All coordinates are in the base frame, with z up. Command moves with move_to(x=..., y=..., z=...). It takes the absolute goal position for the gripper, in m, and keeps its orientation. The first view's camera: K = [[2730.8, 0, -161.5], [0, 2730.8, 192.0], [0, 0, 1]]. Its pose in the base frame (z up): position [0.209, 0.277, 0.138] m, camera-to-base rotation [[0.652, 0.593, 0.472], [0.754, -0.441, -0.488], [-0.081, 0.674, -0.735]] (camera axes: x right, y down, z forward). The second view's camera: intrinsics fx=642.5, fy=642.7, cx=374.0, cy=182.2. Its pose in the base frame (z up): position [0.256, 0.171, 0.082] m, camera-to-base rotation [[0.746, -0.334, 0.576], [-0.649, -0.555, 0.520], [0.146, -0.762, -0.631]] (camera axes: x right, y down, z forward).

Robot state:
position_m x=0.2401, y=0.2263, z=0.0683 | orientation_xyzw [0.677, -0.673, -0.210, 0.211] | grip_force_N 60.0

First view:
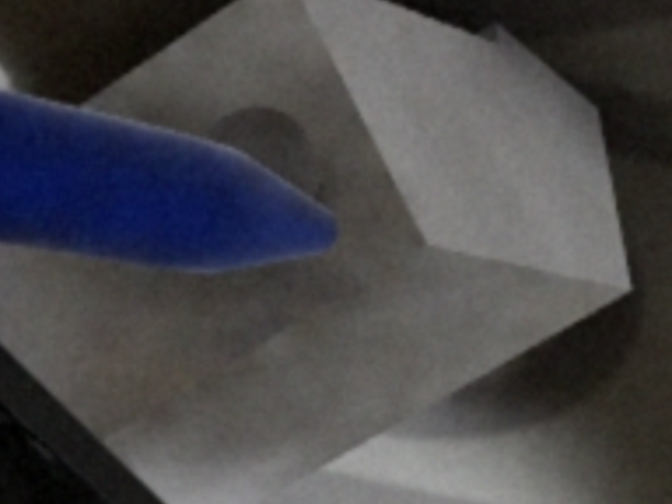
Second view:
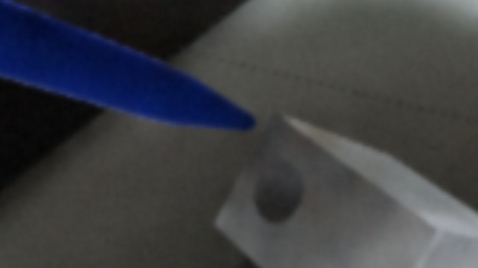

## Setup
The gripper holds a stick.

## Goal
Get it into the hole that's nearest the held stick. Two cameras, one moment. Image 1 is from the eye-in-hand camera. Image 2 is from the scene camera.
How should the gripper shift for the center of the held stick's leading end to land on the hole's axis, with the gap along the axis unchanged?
move_to(x=0.2367, y=0.2213, z=0.0634)
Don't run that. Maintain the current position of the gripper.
move_to(x=0.2401, y=0.2263, z=0.0683)
